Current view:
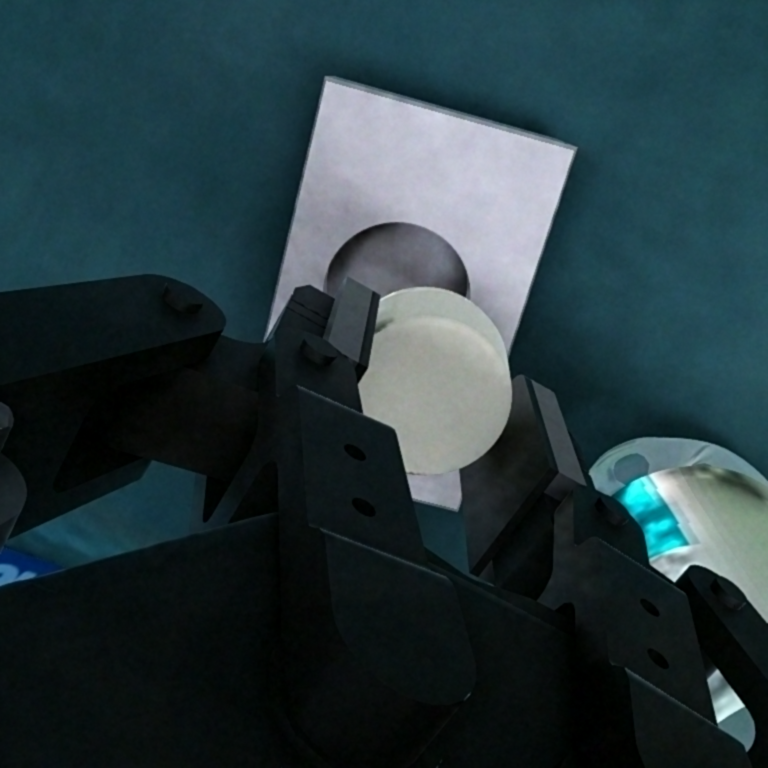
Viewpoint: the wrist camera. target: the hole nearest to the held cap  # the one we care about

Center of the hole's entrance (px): (396, 296)
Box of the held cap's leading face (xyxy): [345, 286, 501, 432]
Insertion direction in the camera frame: [0.02, -0.33, 0.95]
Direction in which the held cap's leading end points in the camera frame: [0.03, -0.38, 0.93]
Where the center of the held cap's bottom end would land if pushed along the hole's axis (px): (420, 317)
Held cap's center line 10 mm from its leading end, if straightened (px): (424, 378)
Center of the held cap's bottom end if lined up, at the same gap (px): (395, 337)

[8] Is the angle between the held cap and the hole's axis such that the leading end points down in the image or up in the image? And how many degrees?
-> Up, 3°

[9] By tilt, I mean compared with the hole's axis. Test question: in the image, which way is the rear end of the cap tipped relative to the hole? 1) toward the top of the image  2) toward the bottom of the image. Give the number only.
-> 2

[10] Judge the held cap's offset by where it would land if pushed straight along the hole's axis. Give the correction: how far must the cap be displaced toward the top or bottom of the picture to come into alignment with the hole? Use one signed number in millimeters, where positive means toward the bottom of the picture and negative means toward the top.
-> -5 mm

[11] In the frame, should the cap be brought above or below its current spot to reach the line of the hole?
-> Above
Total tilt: 3°
